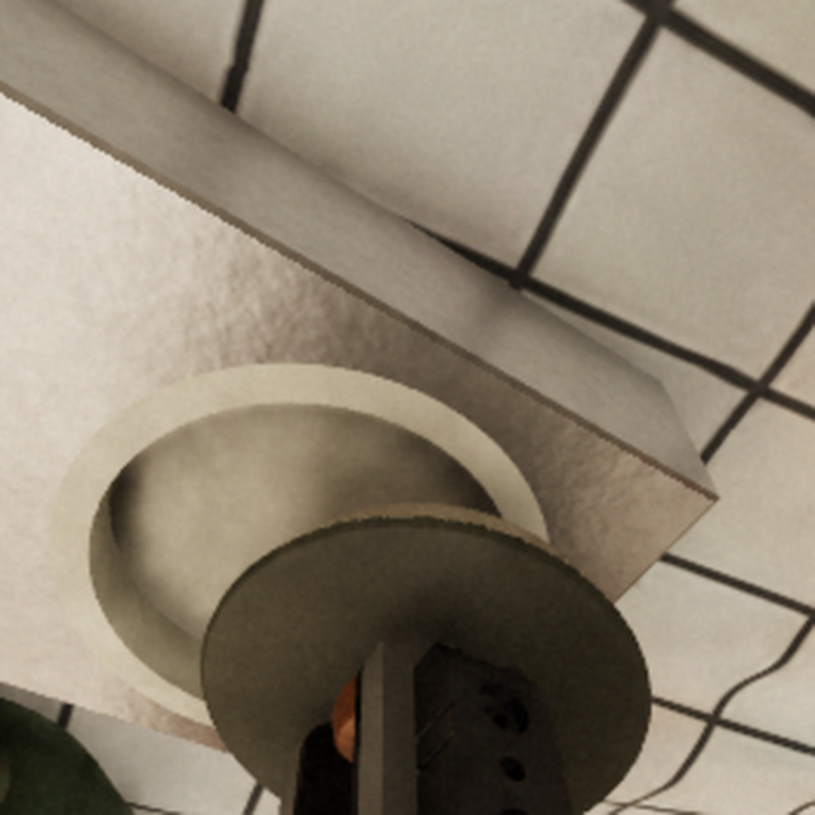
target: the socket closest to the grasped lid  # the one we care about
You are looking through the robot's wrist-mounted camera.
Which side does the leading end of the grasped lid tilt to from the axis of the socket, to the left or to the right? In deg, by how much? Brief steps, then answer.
Leading end at (431, 652)
10 mm back along its center line: (423, 700)
If it were straight, that would be at (434, 704)
The difference has a component of 11.4 px to the left
At about 7.27 px/mm, that's 11.4 / 7.27 = 1.6 mm
Its back end leans asin(1.6 / 10) = 9° that way, so its leading end points to the right
So: 9° right
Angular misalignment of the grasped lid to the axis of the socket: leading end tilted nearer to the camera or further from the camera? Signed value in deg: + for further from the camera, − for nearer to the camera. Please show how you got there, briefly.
If it were straight, the grasped lid would be seen about 46° from end-on
It's seen about 42° from end-on
Its back end leans 46 - 42 = 4° nearer to the camera, so its leading end points further from the camera
So: 4
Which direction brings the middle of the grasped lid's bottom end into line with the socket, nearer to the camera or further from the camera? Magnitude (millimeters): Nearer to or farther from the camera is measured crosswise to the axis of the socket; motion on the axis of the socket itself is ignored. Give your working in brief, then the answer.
Leading end at (431, 652), socket at (307, 589)
Gap along the axis ≈ 8.5 mm
Pushed straight in, it lands at (428, 612)
Its miss has a component of 21.4 px further from the camera
Scale that way ≈ 4.9 px/mm
Offset = 21.4 / 4.9 = 4.4 mm
So: 4.4 mm nearer
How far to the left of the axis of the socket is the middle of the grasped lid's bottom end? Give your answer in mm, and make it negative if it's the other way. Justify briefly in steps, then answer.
Leading end at (431, 652), socket at (307, 589)
Gap along the axis ≈ 8.5 mm
Pushed straight in, it lands at (428, 612)
Its miss has a component of 121.2 px to the right
Scale that way ≈ 6.64 px/mm
Offset = 121.2 / 6.64 = 18.3 mm
So: -18.3
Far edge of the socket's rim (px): (314, 723)
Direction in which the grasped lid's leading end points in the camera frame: [0.10, -0.61, 0.79]
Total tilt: 10°
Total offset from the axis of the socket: 18.8 mm
